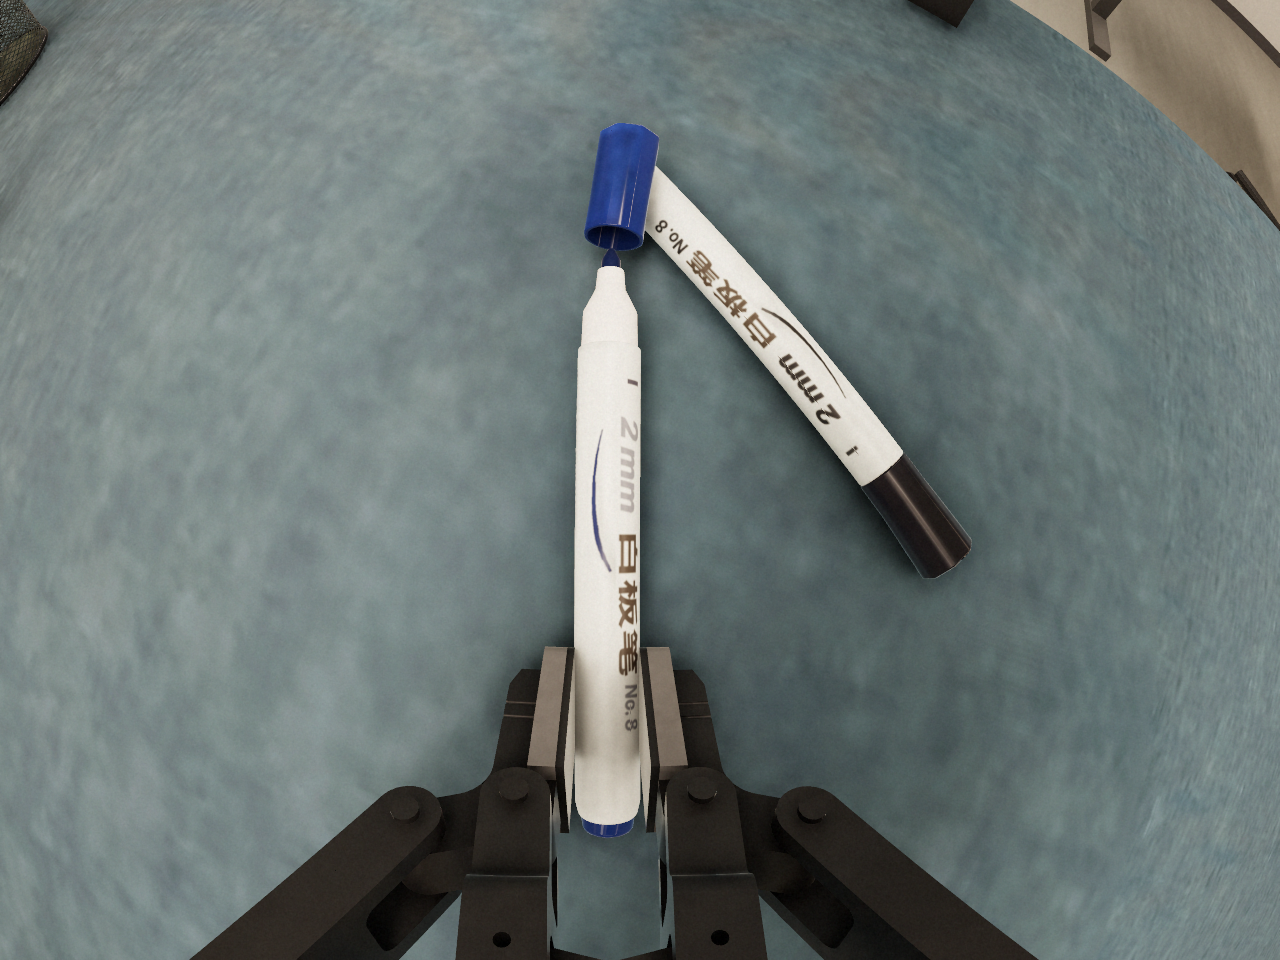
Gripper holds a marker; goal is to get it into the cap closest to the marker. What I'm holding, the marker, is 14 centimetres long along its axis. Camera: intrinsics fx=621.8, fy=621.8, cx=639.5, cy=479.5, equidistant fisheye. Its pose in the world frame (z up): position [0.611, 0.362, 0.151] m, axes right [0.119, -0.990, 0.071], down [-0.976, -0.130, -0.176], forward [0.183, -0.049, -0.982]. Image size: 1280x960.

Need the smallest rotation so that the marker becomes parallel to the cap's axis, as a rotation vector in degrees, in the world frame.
[1, -1, -7]

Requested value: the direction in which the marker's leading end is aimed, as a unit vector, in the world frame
[0.99, 0.12, 0.09]

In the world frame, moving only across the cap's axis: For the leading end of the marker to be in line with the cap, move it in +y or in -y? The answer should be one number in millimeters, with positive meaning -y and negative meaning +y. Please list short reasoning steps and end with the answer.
Move right ≈ 0.1 mm, along [0.01, -1.00, -0.05]
Move away from the camera ≈ -0.2 mm, along [0.11, 0.05, -0.99]
y: 0.1 × -1.0 + -0.2 × 0.05 = -0.1 mm
Final answer: +0.1

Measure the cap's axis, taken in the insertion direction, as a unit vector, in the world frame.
[0.99, 0.00, 0.11]

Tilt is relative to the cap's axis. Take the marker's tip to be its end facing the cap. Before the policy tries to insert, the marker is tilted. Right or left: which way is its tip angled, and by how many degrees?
Left, 7 degrees

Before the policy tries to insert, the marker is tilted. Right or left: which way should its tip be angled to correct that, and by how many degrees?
Right, 7 degrees

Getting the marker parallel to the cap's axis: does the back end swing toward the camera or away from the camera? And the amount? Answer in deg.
Away, 1 degree

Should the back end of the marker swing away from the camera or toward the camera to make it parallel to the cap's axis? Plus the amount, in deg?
Away, 1 degree

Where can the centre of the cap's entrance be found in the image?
(613,238)

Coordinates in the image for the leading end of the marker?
(611,249)

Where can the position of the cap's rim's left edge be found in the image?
(587,234)

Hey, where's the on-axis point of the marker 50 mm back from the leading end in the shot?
(608,451)

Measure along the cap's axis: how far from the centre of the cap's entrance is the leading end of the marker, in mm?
3.0 mm

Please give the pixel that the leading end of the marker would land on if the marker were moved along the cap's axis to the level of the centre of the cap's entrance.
(613,238)

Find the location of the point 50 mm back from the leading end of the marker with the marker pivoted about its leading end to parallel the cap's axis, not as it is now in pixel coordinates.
(581,450)

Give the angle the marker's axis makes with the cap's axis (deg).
7 degrees
